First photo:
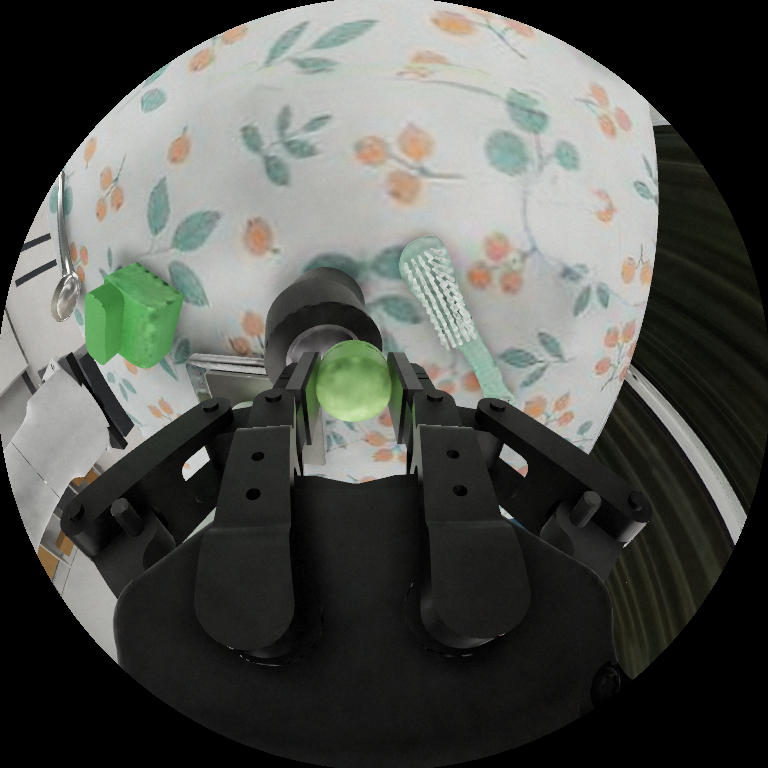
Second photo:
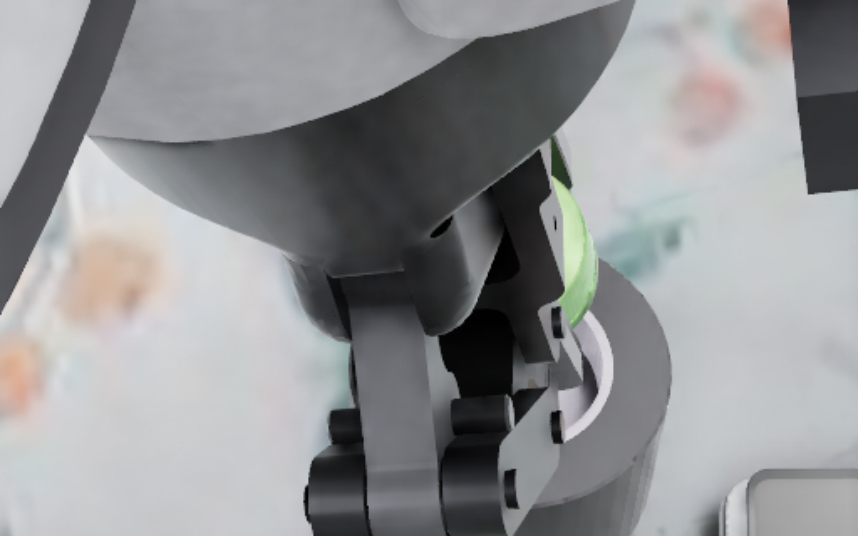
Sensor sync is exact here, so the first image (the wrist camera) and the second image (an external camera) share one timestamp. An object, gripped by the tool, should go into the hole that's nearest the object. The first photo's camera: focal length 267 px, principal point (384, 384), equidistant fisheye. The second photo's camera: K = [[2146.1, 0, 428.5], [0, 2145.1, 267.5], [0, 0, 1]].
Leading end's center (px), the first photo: (353, 372)
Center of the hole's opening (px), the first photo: (325, 359)
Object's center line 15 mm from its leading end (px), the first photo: (354, 389)
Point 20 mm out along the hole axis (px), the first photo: (333, 386)
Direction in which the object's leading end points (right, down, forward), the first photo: [-0.11, -0.48, 0.87]
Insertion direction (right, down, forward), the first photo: [-0.34, -0.62, 0.71]
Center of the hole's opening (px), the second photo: (510, 363)
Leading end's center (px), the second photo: (511, 273)
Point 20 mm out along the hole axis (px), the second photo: (515, 301)
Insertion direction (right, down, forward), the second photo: [-0.01, 0.56, 0.83]
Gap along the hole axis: 0.0128 m
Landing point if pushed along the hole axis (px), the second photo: (508, 313)
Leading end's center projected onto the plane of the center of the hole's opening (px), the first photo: (346, 356)
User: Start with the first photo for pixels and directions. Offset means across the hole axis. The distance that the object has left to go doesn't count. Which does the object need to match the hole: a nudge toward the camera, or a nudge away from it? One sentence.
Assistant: It needs a nudge toward the camera.
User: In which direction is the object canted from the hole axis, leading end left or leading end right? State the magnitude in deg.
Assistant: Right, 11°
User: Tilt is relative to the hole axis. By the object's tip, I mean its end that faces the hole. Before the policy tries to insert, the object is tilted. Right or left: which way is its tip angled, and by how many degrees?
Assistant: Right, 11 degrees
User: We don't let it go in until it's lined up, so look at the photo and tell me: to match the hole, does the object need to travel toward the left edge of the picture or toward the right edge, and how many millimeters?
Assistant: Toward the left edge, 10.1 mm
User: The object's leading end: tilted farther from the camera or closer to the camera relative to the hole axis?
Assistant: Farther
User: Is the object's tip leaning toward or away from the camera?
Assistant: It's leaning away from the camera.
